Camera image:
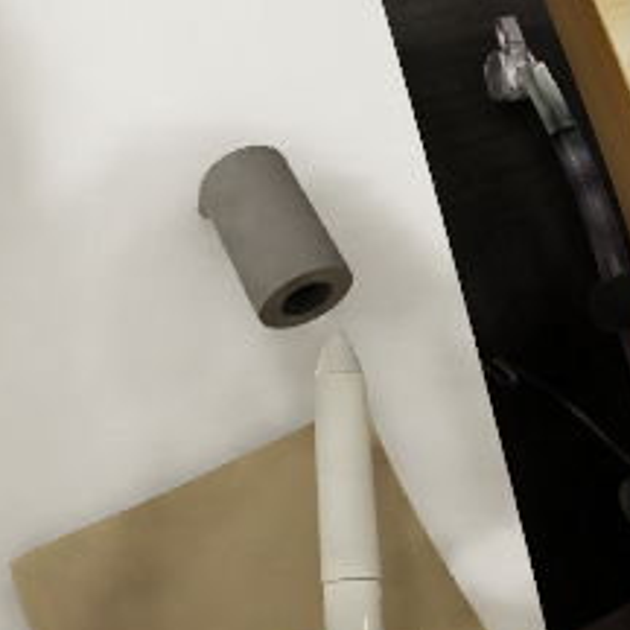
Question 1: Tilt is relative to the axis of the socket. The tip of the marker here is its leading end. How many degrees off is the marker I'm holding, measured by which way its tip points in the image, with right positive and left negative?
23°

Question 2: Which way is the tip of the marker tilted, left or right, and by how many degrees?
Right, 23 degrees

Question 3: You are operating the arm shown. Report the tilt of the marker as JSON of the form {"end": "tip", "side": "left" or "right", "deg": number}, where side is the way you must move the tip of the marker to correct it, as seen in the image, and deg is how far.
{"end": "tip", "side": "left", "deg": 23}

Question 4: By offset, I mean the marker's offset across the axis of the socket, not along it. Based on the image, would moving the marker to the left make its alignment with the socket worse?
No

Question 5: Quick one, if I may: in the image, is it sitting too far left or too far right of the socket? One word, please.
right

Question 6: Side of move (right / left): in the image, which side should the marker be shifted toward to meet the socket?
Left
